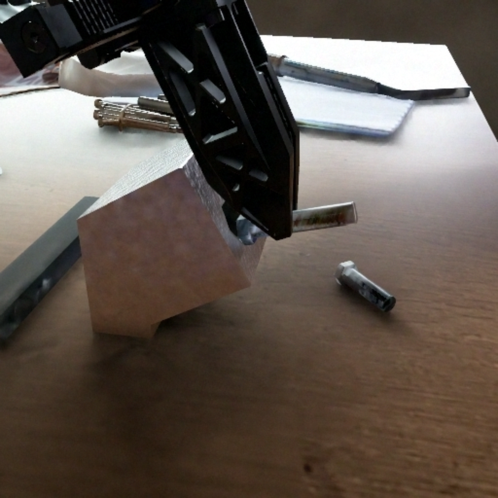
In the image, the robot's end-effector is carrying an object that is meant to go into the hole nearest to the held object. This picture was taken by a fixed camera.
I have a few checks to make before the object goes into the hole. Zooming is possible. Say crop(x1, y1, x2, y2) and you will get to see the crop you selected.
crop(190, 140, 380, 330)
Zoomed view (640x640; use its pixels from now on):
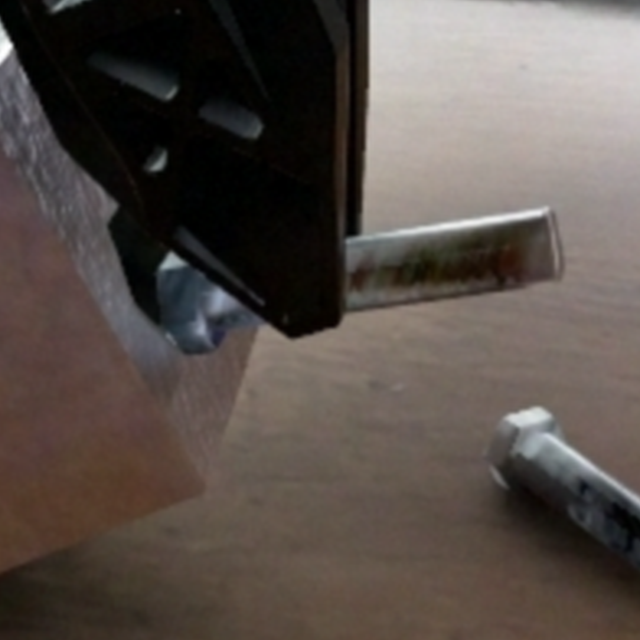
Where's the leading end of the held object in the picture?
(176, 301)
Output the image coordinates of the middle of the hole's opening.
(150, 270)
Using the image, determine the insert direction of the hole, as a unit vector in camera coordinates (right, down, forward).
[-0.86, 0.36, 0.36]
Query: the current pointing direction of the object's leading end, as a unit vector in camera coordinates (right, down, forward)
[-0.92, 0.12, 0.38]
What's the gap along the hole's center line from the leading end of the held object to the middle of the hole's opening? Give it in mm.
3 mm
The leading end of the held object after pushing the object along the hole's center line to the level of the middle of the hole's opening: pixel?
(155, 310)
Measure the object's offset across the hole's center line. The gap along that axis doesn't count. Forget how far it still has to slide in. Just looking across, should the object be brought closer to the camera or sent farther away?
farther away
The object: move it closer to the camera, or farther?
Farther
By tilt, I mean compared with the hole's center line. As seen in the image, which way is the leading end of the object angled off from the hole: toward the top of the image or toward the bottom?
top
